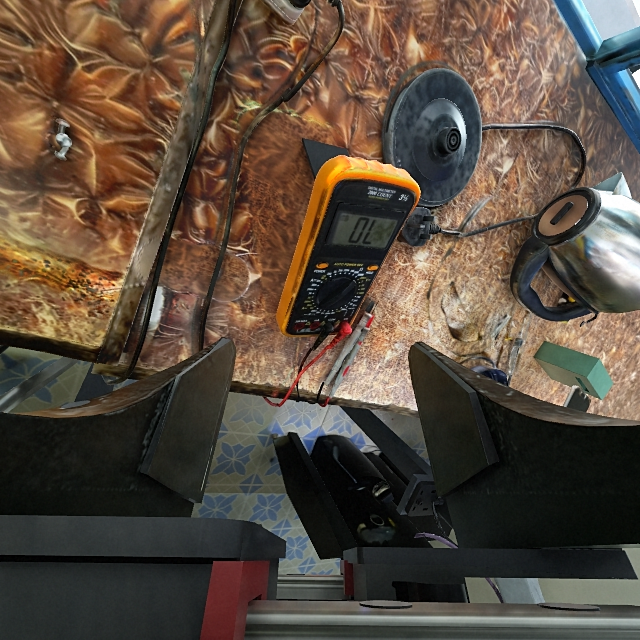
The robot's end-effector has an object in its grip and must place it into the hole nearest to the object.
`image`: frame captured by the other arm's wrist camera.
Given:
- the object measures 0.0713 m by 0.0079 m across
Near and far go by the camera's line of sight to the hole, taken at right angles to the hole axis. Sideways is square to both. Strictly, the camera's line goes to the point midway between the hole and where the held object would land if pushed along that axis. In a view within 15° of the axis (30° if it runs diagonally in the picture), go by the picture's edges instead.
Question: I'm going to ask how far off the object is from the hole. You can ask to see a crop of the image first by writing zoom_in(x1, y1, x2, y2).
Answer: zoom_in(530, 350, 630, 450)
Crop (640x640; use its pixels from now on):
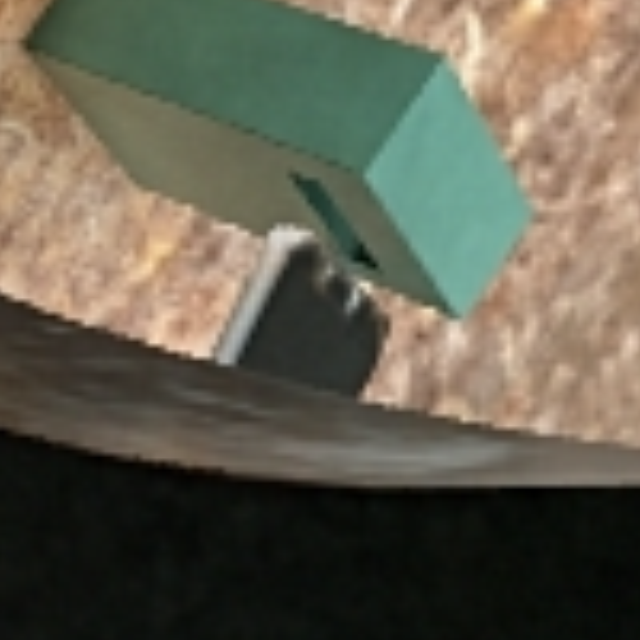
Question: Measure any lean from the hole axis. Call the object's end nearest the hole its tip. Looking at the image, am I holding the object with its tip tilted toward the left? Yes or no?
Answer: Yes
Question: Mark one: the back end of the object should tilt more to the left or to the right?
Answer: left
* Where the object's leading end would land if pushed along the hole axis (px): [372, 217]
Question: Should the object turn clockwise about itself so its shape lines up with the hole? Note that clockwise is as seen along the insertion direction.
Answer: Yes
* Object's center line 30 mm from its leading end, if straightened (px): [280, 353]
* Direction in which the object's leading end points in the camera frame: [0.52, -0.85, 0.11]
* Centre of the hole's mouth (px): [335, 223]
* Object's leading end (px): [337, 269]
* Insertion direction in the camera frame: [0.57, -0.82, 0.01]
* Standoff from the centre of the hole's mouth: 18.7 mm
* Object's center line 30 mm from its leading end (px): [293, 358]
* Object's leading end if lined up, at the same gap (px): [301, 273]
